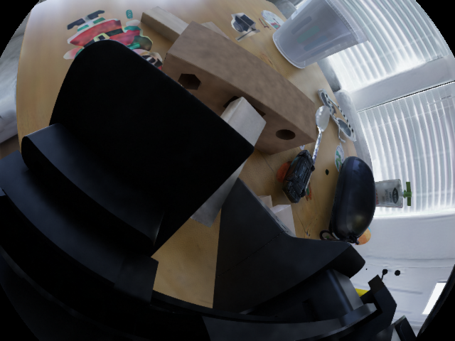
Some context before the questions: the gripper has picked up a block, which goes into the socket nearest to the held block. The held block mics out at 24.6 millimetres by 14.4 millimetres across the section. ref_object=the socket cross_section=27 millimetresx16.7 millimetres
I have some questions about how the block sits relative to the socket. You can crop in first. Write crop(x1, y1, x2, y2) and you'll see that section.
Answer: crop(200, 50, 310, 160)
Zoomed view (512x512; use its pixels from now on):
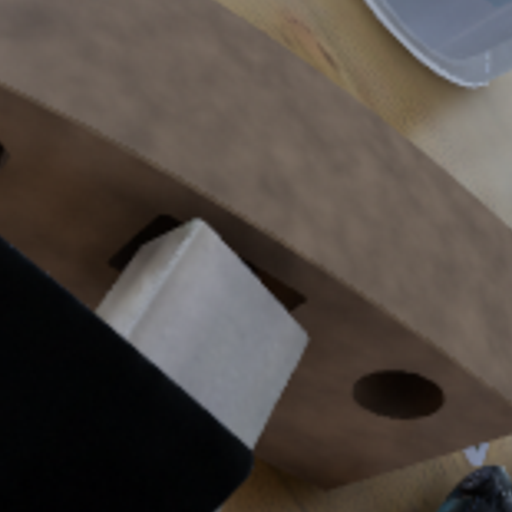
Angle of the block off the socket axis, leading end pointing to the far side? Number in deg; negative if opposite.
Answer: 2
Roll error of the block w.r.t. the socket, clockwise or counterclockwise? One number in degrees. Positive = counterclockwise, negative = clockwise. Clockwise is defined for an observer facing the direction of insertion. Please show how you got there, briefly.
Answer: Across its leading end, its midline runs from (168, 231) to (278, 347)
Matched to the socket, that would run from (162, 235) to (285, 345)
So it's rolled about 8° clockwise
Answer: -8
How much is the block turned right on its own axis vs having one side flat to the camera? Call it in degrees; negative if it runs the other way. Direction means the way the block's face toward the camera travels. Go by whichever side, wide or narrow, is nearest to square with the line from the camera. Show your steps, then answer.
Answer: Across its leading end, its midline runs from (168, 231) to (278, 347)
Square to the camera, that would run from (151, 248) to (298, 335)
So it's rolled about 26° right
Answer: 26
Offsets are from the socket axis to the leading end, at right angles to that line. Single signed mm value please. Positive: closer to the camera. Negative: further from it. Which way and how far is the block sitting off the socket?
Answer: 4.2
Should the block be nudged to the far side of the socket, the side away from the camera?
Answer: Yes
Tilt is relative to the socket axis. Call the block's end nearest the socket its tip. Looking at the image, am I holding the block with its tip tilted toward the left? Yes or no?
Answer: No
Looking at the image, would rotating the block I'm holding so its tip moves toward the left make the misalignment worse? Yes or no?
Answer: No
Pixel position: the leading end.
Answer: (225, 291)
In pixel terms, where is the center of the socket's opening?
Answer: (207, 280)
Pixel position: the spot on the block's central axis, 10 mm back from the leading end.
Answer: (195, 340)
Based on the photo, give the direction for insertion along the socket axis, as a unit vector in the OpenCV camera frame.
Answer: [0.21, -0.94, 0.28]
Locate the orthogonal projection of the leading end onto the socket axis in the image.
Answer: (202, 303)
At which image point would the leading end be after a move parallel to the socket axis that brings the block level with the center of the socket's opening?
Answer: (230, 267)
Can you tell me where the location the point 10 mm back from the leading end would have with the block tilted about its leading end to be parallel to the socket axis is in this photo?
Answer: (214, 347)
